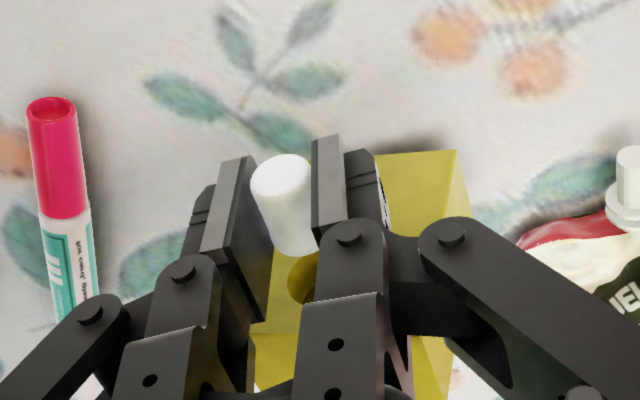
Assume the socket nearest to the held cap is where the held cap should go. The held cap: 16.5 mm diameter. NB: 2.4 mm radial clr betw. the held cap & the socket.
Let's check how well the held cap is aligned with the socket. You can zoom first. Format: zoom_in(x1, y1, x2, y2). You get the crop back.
zoom_in(180, 100, 450, 370)
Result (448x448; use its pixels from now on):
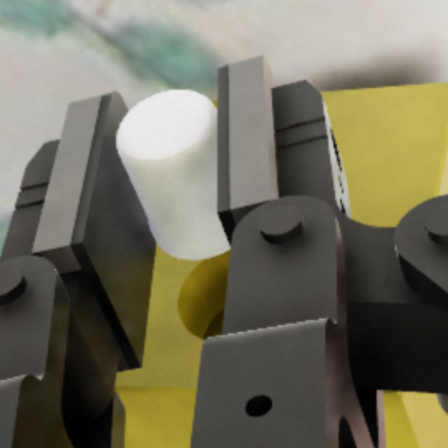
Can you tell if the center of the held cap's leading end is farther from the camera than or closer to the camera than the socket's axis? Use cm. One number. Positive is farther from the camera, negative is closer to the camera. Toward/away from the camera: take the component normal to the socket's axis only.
-0.4
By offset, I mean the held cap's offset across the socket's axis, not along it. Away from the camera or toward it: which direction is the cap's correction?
Away from the camera.
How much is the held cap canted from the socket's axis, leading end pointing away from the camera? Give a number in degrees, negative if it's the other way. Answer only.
3.5
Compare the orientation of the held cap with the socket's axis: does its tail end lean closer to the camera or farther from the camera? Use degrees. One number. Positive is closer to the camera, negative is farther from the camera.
3.5
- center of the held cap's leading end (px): [206, 216]
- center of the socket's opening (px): [240, 289]
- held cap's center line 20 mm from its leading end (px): [162, 120]
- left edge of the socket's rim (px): [179, 318]
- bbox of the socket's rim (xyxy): [177, 240, 304, 343]
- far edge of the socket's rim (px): [221, 249]
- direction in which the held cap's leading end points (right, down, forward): [0.28, 0.68, 0.67]
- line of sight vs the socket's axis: 45.3 degrees
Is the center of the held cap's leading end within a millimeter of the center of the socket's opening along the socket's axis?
no
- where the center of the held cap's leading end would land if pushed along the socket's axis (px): [247, 304]
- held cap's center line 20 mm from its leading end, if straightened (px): [160, 116]
